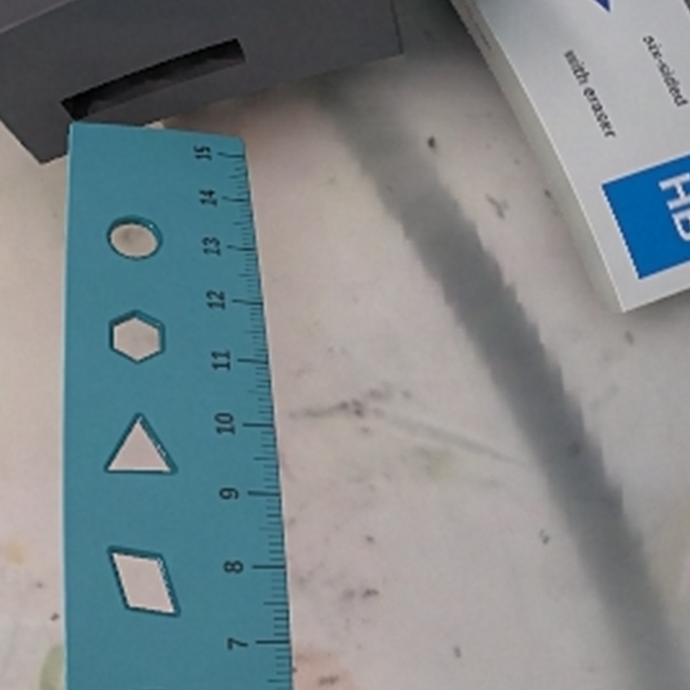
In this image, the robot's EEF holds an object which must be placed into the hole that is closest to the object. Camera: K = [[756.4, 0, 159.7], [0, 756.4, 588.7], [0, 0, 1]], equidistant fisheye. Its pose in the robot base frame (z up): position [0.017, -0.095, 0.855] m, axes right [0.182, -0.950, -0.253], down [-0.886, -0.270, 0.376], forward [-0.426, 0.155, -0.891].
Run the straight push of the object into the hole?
Not yet. Swing the object's back end 4° right, pivoting on its leading end. Turn it 32° counterclockwise, as seen from its back end. Then slide it straight in.
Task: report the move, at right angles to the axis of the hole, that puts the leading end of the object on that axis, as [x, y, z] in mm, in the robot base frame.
[0.0, -0.3, -0.1]
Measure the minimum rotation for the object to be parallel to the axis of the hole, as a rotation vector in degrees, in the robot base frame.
[2, 0, 3]
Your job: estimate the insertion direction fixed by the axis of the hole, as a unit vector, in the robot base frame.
[0.77, 0.38, -0.51]
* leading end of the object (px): (157, 130)
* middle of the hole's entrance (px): (152, 79)
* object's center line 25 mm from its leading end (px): (163, 244)
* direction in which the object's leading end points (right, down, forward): [-0.03, -0.98, 0.17]
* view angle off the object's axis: 45°
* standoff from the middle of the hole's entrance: 14 mm
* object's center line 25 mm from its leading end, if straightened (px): (173, 242)
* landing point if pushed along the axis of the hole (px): (150, 79)
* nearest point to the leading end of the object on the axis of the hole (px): (159, 130)
